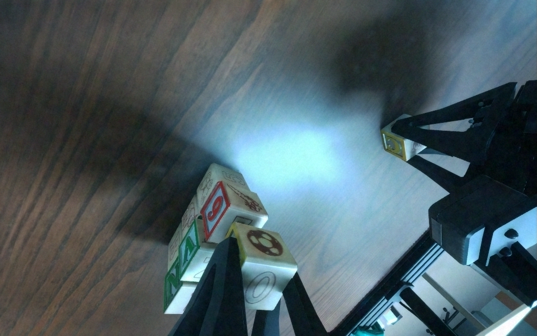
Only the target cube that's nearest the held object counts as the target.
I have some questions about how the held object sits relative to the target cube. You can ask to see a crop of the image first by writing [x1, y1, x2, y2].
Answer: [180, 170, 310, 300]
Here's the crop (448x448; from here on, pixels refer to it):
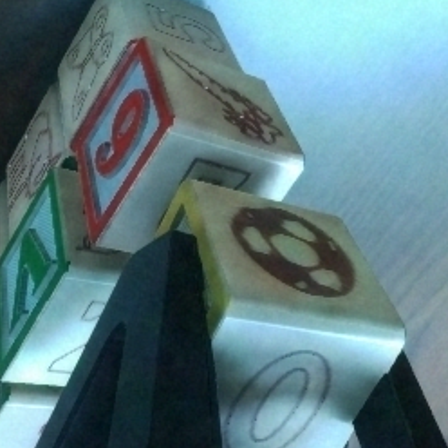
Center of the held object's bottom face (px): (227, 264)
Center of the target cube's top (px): (203, 205)
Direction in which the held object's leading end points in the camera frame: [-0.33, -0.35, 0.88]
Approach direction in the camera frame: [-0.35, -0.46, 0.82]
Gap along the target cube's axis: 11.2 mm
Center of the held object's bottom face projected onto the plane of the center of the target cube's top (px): (211, 219)
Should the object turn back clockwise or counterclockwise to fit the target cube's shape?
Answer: clockwise
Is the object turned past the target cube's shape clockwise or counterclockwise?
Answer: counterclockwise
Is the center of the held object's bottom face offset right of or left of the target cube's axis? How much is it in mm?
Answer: Right, 0.5 mm
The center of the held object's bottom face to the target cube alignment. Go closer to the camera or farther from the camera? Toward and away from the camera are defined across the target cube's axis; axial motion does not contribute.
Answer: Closer
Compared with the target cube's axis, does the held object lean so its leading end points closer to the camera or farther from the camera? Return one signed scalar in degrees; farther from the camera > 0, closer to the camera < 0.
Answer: +7
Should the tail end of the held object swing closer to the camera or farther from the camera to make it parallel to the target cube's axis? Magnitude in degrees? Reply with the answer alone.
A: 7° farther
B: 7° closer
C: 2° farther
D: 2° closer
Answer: A
